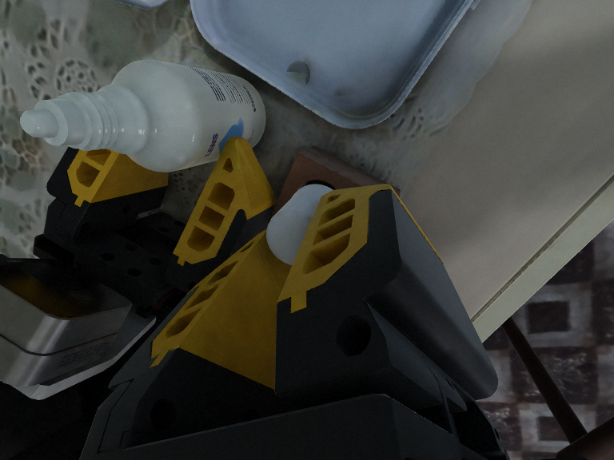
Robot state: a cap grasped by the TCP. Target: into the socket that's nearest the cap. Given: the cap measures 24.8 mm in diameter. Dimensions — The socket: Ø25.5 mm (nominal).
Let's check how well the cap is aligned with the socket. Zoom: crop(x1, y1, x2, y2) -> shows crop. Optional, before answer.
crop(280, 160, 420, 300)
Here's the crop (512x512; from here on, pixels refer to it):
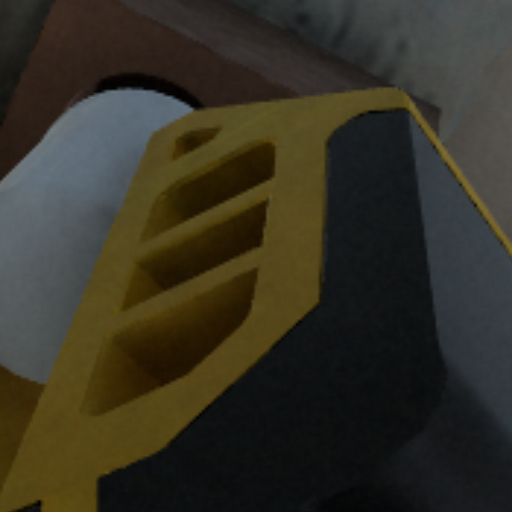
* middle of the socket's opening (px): (136, 163)
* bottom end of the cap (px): (137, 195)
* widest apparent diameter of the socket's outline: 182 px
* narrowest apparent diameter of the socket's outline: 169 px
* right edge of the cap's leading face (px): (245, 205)
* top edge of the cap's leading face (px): (138, 88)
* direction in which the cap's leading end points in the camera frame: [0.30, -0.34, 0.89]
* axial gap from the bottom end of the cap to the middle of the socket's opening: 31 mm
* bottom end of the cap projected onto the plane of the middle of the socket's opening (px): (192, 129)
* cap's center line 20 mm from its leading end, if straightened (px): (87, 254)
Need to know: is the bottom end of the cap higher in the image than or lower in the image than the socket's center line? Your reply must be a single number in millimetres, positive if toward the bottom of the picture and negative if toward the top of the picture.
-5
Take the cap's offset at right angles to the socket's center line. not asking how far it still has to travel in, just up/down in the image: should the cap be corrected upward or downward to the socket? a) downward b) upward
a
